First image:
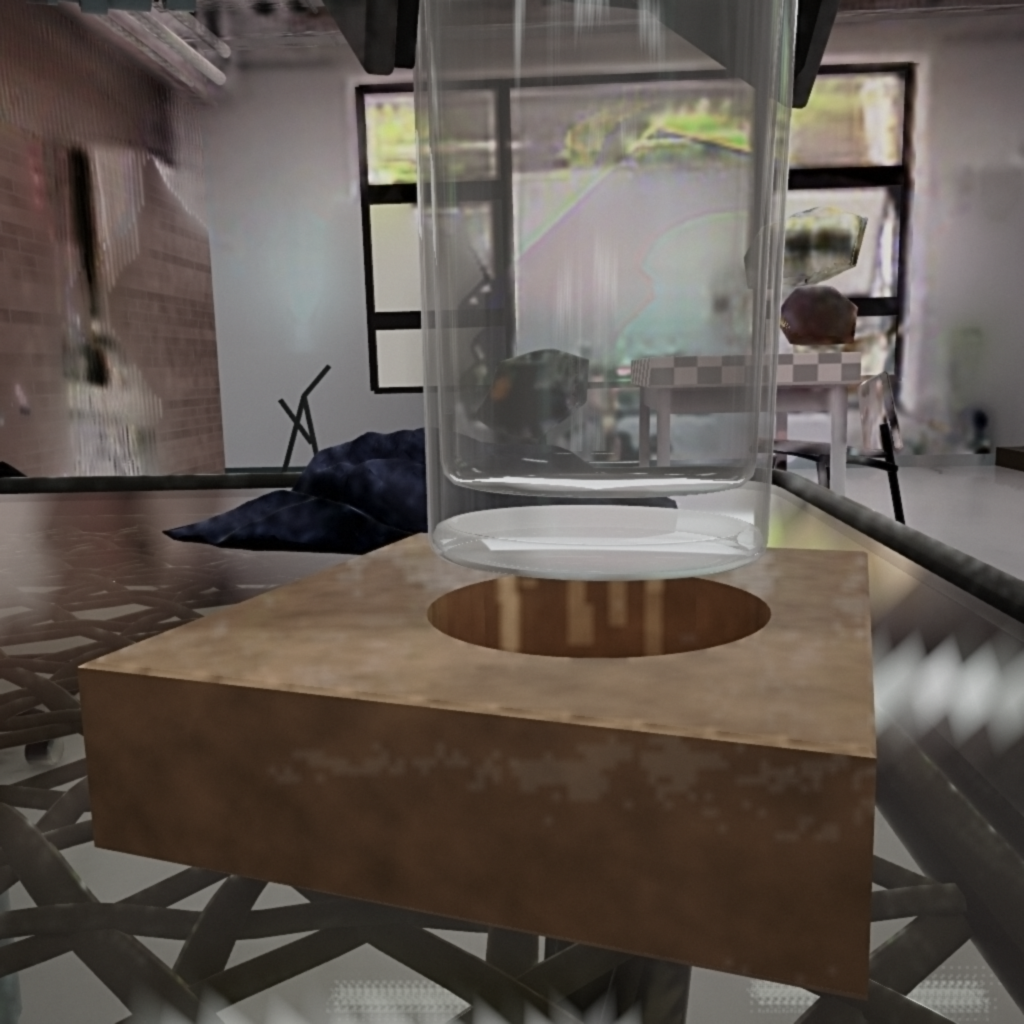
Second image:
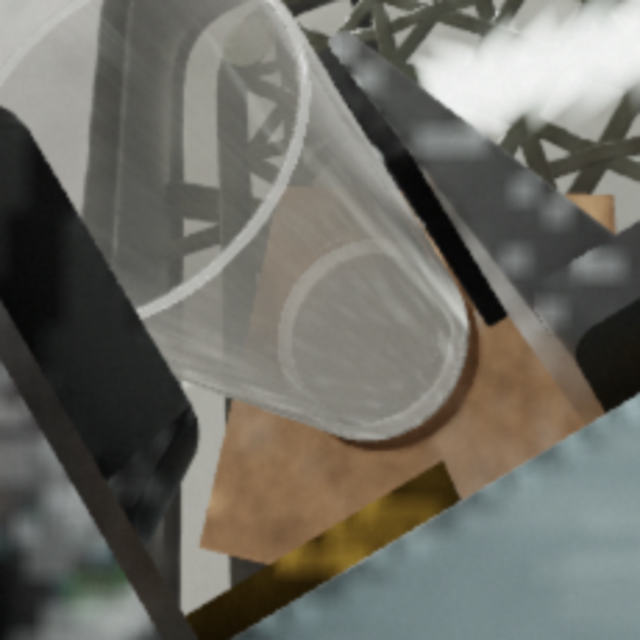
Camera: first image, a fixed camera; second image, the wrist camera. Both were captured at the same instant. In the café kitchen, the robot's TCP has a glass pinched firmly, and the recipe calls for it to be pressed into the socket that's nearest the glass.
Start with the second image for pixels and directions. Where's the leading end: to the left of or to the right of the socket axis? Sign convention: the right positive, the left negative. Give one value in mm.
0.0
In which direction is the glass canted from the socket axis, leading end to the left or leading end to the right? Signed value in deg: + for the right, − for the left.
1
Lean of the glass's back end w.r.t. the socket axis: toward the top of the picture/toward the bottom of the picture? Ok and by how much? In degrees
Down, 2°
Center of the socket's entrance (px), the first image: (596, 606)
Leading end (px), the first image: (595, 552)
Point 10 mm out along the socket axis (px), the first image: (595, 544)
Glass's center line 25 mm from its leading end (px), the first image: (596, 394)
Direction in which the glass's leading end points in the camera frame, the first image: [0.00, 0.99, 0.12]
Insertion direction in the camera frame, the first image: [0.02, 0.99, 0.15]
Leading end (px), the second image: (371, 335)
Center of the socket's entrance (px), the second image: (380, 344)
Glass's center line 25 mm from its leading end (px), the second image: (340, 310)
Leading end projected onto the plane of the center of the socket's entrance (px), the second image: (380, 344)
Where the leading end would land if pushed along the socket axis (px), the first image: (595, 606)
